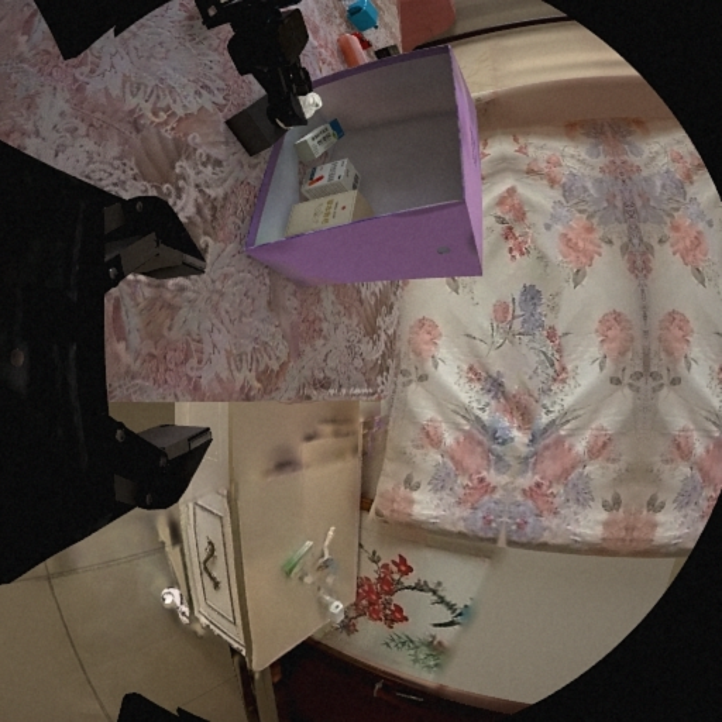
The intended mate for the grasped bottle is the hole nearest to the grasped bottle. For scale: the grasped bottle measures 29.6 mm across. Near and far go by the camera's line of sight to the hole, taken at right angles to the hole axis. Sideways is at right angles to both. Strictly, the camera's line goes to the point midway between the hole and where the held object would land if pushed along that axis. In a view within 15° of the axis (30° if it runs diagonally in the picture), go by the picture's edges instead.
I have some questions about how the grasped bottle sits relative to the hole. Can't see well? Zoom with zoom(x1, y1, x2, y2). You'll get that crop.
zoom(220, 30, 370, 180)
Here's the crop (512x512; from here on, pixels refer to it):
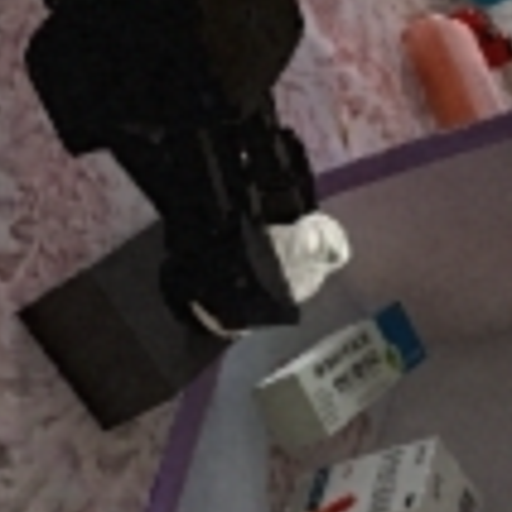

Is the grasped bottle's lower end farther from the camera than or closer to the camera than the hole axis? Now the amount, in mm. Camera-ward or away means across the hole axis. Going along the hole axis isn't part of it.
Unclear from this view: somewhere between 1.0 mm farther and 13.0 mm farther. I'd look again from closer, or from another side.

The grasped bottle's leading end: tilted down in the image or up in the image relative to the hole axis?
down

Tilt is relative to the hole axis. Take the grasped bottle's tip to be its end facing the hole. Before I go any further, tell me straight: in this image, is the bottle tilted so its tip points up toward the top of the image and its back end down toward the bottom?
No

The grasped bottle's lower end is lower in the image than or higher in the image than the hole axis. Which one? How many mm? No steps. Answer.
8.7 mm lower

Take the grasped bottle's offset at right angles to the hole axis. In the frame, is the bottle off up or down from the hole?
down
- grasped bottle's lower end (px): (217, 305)
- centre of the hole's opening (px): (193, 292)
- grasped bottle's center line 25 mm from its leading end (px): (265, 275)
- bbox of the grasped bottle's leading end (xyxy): [187, 273, 245, 338]
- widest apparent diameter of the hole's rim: 91 px
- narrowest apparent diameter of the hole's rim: 57 px
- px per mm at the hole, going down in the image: 2.6
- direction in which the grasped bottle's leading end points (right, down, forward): [-0.80, 0.03, 0.60]
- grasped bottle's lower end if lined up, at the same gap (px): (200, 288)
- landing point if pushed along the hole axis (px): (210, 309)
